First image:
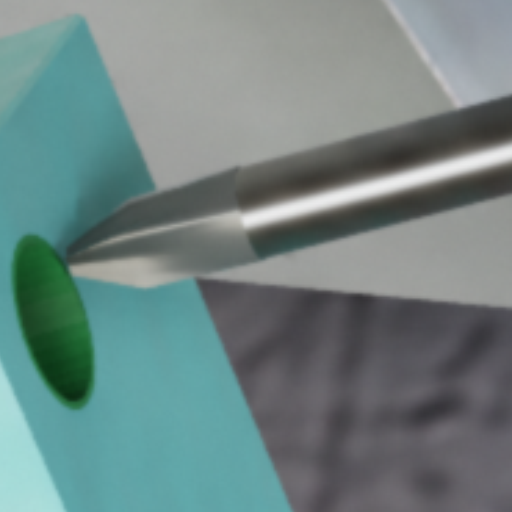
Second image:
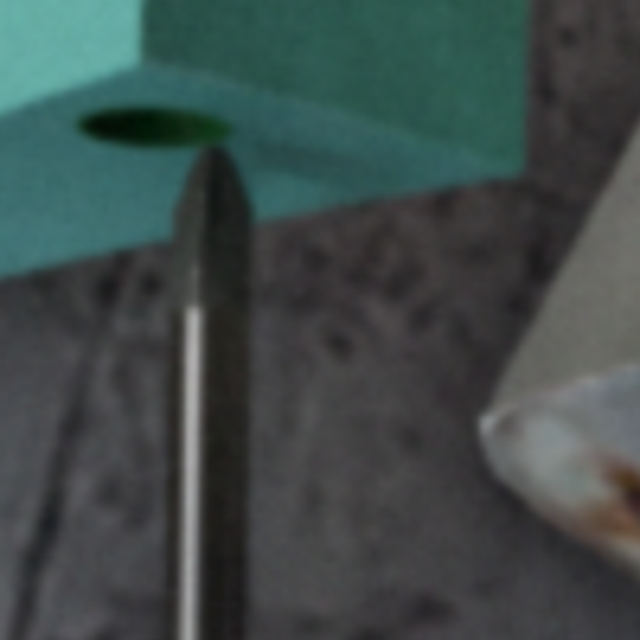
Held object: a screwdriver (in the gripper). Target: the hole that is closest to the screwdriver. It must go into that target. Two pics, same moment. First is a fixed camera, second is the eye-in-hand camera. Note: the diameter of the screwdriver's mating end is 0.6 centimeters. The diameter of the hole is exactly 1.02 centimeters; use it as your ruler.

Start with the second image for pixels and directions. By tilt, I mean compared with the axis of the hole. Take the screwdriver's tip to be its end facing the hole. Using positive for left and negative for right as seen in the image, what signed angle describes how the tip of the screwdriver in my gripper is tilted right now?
2°

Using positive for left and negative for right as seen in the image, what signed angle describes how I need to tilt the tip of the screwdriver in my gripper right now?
-2°

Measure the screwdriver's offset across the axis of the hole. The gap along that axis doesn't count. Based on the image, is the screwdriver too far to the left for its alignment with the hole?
No
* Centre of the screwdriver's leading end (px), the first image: (69, 261)
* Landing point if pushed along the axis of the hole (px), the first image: (53, 266)
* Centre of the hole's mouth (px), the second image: (154, 128)

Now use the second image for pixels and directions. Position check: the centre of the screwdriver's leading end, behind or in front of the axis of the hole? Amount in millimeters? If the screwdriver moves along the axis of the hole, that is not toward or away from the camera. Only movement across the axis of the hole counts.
Behind, 0.3 mm

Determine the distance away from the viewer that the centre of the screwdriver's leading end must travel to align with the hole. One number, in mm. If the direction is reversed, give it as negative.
-0.3
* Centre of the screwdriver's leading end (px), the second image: (213, 146)

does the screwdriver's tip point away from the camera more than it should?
no

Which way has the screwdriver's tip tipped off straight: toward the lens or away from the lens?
Toward the lens, by 6°.
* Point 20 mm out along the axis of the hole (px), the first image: (349, 232)
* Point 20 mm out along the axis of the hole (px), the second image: (141, 403)
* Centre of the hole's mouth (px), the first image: (54, 321)
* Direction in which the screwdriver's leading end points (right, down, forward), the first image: [-0.94, 0.22, 0.26]
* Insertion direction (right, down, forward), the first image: [-0.90, 0.23, 0.36]
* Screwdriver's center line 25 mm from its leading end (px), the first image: (453, 159)
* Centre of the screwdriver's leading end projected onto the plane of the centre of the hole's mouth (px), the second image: (214, 132)
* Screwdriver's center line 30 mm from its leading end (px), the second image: (206, 562)

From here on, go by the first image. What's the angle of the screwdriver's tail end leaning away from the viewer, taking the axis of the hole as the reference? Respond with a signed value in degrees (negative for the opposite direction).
6

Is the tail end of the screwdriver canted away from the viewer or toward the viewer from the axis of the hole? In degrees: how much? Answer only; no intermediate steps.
Away, 6 degrees

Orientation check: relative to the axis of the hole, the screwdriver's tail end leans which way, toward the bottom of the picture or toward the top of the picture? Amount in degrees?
Down, 2 degrees

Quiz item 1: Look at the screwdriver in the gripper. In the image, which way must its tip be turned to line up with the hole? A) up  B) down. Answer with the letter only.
B

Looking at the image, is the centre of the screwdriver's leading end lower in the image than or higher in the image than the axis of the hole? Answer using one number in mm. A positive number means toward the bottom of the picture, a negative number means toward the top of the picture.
-3.3
